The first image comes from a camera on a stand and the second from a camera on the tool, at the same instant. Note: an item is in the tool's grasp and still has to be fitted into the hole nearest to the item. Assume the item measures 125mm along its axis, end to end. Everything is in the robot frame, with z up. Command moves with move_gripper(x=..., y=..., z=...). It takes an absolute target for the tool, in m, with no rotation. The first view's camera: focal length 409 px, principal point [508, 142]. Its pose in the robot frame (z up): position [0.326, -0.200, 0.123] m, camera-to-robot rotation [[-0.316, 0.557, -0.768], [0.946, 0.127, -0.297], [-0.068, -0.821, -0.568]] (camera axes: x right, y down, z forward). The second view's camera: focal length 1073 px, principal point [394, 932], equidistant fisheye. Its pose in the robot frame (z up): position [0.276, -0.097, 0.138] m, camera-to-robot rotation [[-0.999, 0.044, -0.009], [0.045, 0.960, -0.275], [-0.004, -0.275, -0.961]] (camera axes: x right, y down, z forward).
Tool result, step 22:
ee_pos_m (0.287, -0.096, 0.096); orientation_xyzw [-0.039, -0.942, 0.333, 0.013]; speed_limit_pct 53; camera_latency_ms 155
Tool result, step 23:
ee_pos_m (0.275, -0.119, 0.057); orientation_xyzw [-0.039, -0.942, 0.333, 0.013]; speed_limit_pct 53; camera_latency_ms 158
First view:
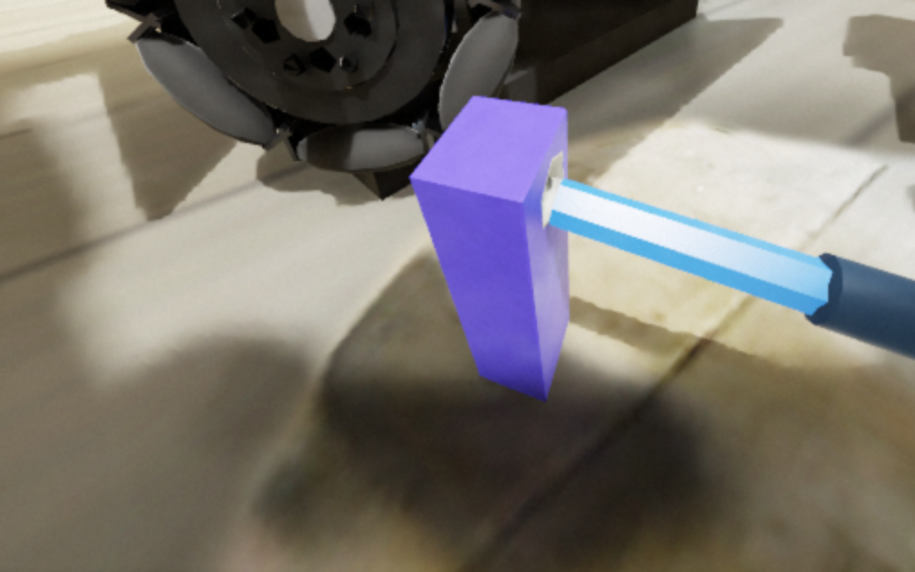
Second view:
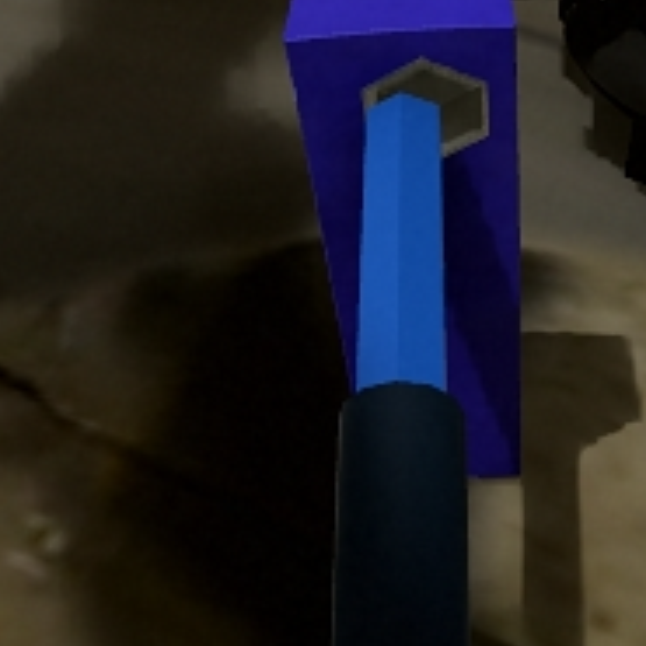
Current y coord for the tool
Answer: -0.119 m

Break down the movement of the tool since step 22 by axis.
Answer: (-0.012, -0.023, -0.039)

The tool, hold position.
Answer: move_gripper(x=0.275, y=-0.119, z=0.057)
